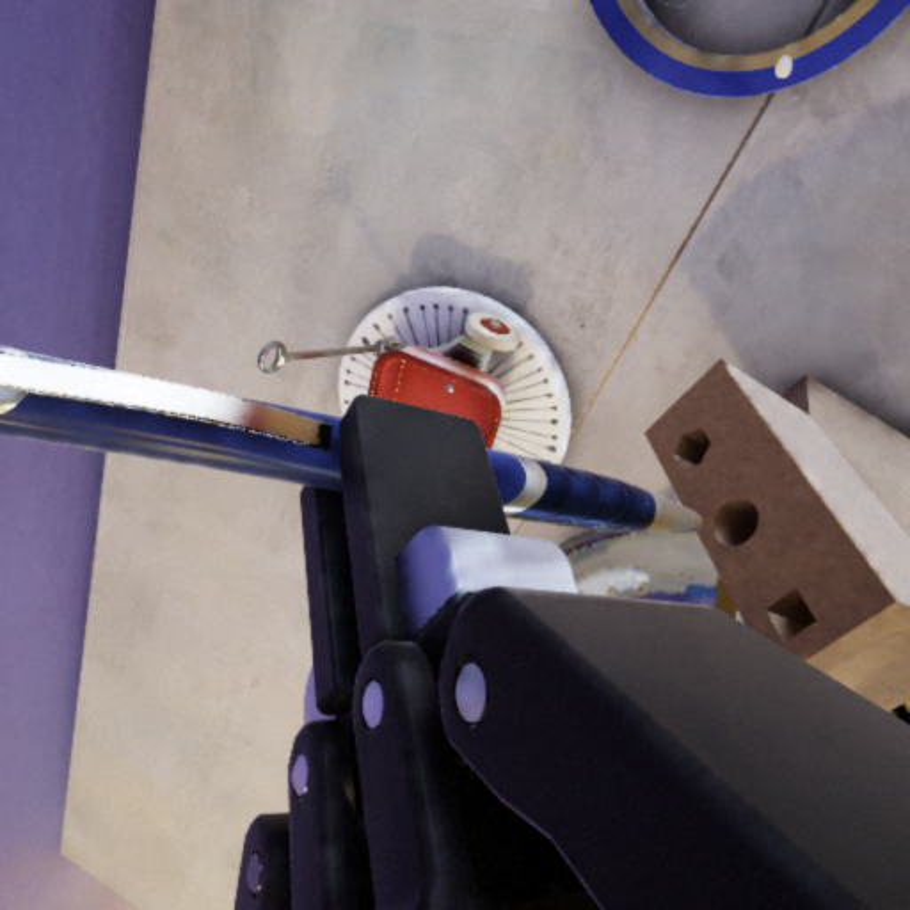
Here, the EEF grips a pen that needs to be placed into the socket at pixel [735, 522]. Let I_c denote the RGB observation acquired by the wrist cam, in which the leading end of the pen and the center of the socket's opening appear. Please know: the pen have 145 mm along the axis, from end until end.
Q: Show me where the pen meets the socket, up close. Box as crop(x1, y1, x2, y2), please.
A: crop(370, 240, 910, 780)
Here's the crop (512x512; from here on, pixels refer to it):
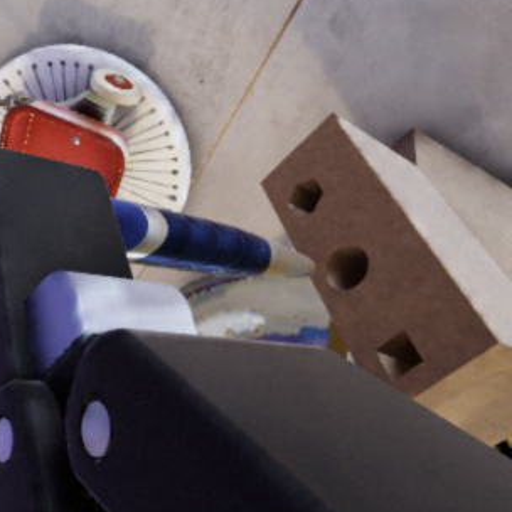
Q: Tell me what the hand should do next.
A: Tilt the pen's back end 10 degrees toward the top of the picture, pivoting on its leading end. Move the pen 3.4 mm toward the top of the picture and 19.3 mm away from the viewer. Then push it straight in.
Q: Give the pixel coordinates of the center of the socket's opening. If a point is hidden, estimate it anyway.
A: (346, 267)
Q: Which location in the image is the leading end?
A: (310, 266)
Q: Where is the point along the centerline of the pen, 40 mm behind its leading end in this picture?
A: (158, 238)
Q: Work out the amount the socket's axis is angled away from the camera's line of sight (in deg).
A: 40 degrees
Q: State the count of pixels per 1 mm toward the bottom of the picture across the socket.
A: 3.9
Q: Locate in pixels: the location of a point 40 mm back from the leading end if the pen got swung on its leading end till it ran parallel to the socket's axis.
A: (169, 201)
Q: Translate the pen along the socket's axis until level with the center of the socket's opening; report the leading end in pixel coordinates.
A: (401, 308)
